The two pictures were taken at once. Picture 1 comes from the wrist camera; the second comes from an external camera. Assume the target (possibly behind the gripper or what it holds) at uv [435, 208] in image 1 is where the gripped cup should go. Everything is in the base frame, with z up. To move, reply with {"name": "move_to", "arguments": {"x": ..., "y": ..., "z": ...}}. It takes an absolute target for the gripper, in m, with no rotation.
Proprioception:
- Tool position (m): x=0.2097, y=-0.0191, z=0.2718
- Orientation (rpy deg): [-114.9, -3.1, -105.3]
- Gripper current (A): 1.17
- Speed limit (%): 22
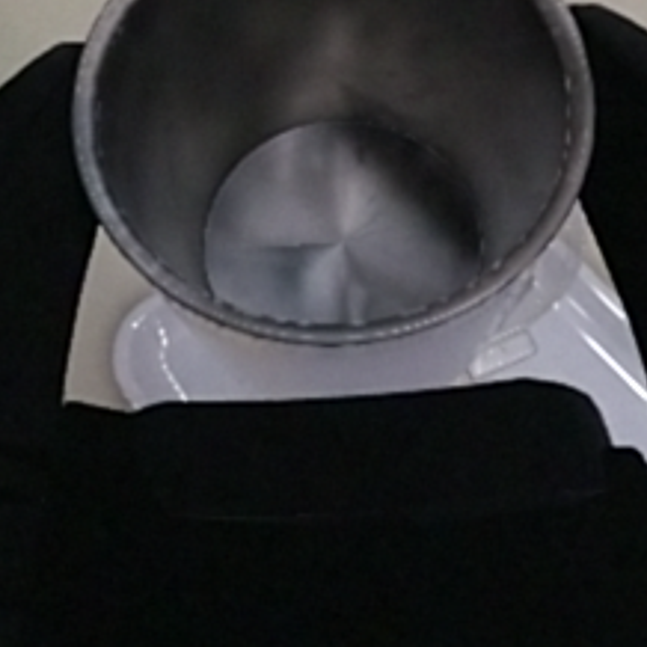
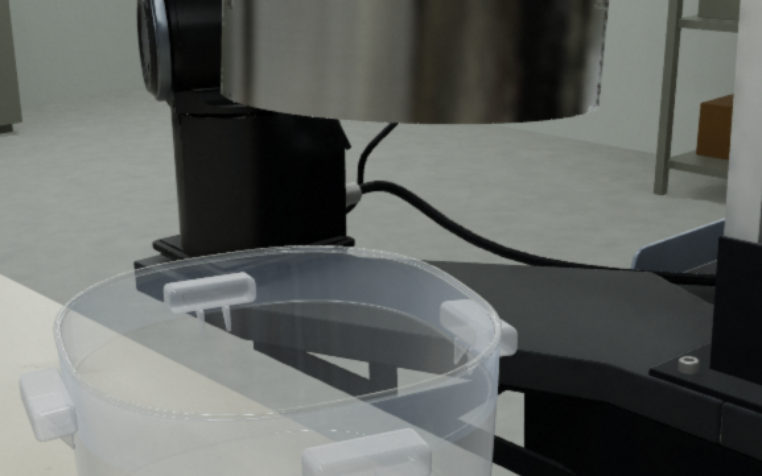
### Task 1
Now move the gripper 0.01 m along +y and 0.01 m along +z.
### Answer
{"name": "move_to", "arguments": {"x": 0.2097, "y": -0.0091, "z": 0.2818}}
